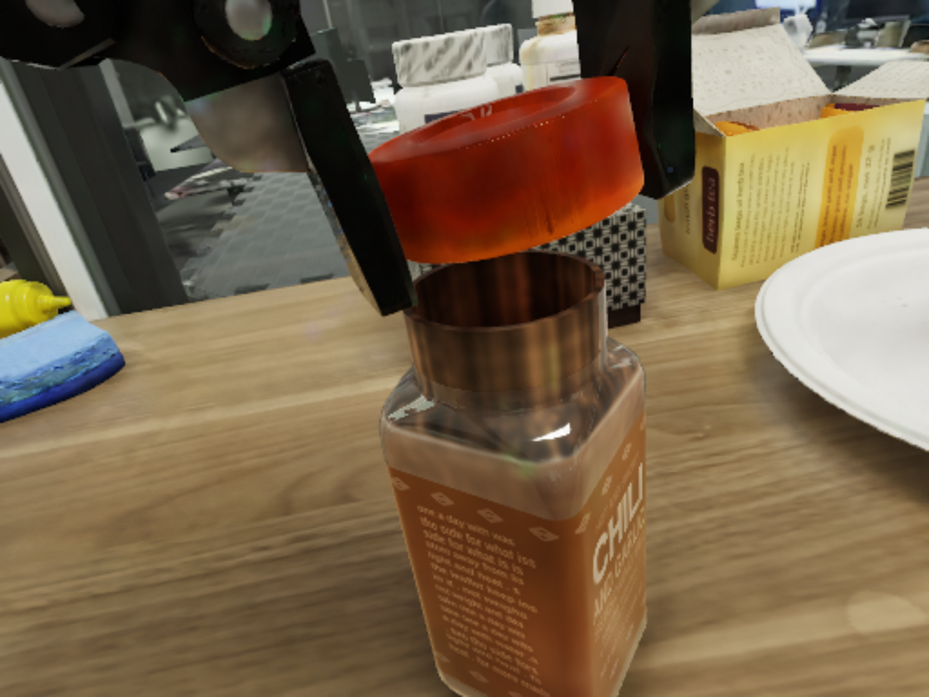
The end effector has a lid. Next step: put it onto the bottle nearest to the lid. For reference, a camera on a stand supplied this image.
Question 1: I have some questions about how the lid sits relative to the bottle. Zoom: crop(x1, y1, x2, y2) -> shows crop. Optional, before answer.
crop(280, 20, 680, 420)
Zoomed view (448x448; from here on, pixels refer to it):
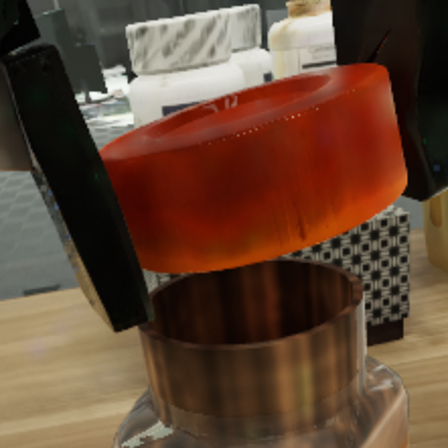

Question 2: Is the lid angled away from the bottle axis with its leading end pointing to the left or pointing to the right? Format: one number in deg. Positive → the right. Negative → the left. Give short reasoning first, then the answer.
Leading end at [262, 213]
10 mm back along its center line: [245, 149]
If it were straight, that would be at [255, 147]
The difference has a component of 9.7 px to the left
At about 6.71 px/mm, that's 9.7 / 6.71 = 1.4 mm
Its top leans asin(1.4 / 10) = 8° that way, so its leading end points to the right
=> 8

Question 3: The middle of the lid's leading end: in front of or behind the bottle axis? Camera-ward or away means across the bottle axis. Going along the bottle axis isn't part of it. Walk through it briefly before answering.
Leading end at [262, 213], bottle at [246, 297]
Gap along the axis ≈ 12.6 mm
Pushed straight on, it lands at [269, 288]
Its miss has a component of 6.1 px away from the viewer
Scale that way ≈ 2.3 px/mm
Offset = 6.1 / 2.3 = 2.7 mm
=> behind
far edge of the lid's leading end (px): [256, 180]
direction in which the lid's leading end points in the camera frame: [0.28, 0.85, 0.45]
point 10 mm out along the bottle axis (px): [239, 237]
